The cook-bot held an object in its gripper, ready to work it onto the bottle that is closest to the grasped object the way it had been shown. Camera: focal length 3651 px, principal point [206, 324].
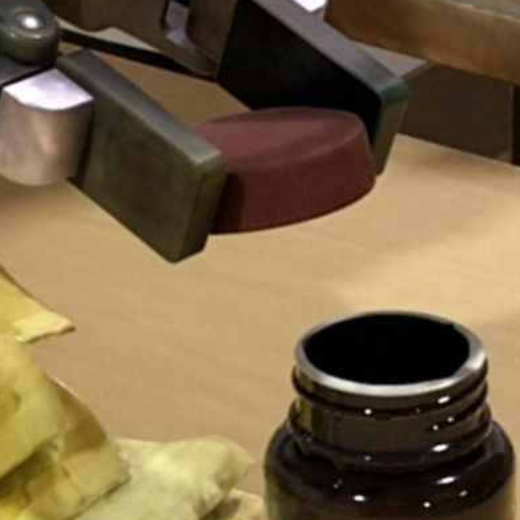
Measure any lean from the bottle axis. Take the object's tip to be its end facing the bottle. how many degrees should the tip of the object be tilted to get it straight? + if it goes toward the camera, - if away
-7°
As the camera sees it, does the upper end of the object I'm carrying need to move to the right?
Yes
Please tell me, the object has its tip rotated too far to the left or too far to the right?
Too far to the right.
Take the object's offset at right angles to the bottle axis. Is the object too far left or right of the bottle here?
left
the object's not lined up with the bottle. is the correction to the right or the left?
to the right
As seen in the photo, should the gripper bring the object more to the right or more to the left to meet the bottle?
It should bring it more to the right.
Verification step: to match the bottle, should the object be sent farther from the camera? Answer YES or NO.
YES
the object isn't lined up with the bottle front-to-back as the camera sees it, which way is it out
forward, toward the camera
